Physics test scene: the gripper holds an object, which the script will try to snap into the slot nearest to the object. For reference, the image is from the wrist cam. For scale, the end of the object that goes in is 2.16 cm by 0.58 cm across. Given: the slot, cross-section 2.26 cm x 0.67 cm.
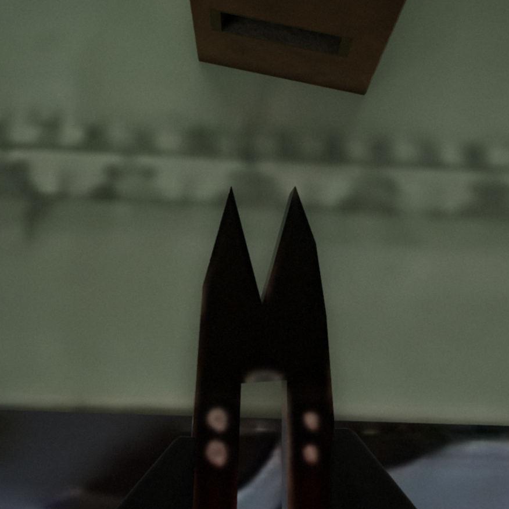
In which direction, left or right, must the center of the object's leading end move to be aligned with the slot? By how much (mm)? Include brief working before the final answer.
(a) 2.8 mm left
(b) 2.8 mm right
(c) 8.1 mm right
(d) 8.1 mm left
Leading end at (262, 188), slot at (280, 33)
Gap along the axis ≈ 30.0 mm
Pushed straight in, it lands at (294, 36)
Its miss has a component of 14.9 px right
Scale that way ≈ 5.37 px/mm
Offset = 14.9 / 5.37 = 2.8 mm
Answer: a
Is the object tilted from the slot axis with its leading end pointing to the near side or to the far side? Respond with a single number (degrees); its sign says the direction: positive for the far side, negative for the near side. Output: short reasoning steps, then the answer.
If it were straight, the object would be seen about 74° from end-on
It's seen about 76° from end-on
Its rear end leans 76 - 74 = 2° to the far side, so its leading end points to the near side
Answer: -2
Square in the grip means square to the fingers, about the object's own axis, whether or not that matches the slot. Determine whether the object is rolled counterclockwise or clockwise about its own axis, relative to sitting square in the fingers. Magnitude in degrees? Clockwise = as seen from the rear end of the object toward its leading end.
8° clockwise
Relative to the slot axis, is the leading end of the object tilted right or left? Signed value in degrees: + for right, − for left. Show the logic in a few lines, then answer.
Leading end at (262, 188)
50 mm back along its center line: (259, 490)
If it were straight, that would be at (198, 485)
The difference has a component of 61.5 px right
At about 6.25 px/mm, that's 61.5 / 6.25 = 9.8 mm
Its rear end leans asin(9.8 / 50) = 11° that way, so its leading end points left
Answer: -11
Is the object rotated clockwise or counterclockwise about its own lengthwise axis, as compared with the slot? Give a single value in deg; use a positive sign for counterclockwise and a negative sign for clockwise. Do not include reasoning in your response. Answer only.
-6
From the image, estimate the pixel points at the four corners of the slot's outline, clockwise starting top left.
(220, 12), (342, 37), (337, 54), (221, 30)
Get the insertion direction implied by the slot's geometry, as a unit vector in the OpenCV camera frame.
[0.20, -0.95, 0.23]
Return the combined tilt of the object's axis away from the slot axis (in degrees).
11
